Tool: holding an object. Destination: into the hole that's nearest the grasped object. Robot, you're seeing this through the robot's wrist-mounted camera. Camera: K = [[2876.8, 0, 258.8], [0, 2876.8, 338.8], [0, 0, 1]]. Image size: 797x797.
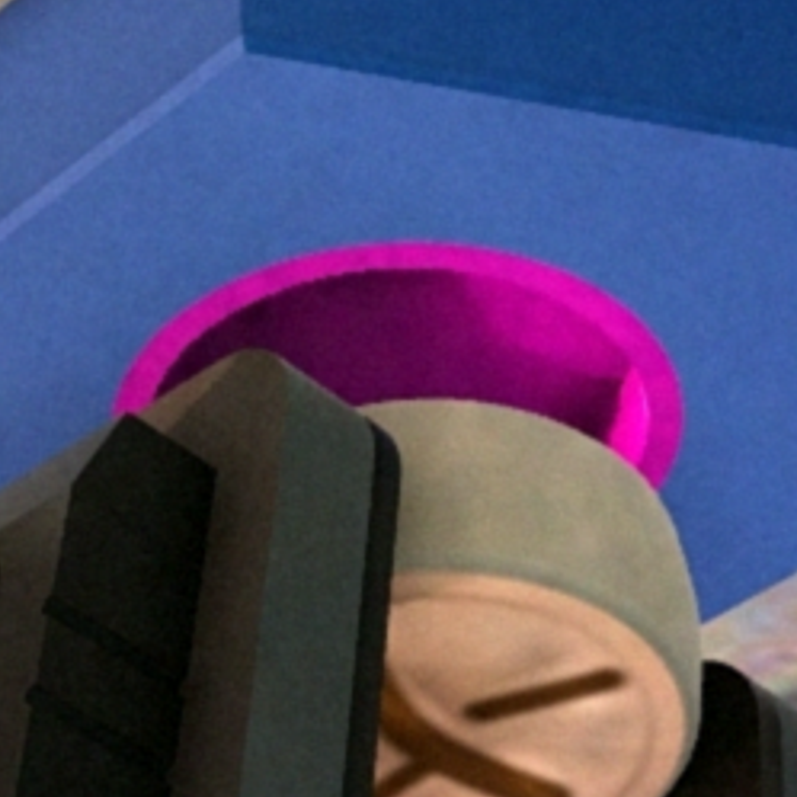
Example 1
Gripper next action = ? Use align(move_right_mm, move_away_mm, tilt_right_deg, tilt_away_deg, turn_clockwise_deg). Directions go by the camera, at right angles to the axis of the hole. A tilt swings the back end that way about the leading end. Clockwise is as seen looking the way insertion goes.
align(-0.9, 6.2, 1, 4, 0)
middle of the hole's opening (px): (396, 438)
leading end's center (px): (422, 570)
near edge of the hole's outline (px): (384, 268)
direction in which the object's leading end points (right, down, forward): [0.00, -0.70, 0.71]
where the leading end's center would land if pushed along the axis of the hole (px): (408, 360)
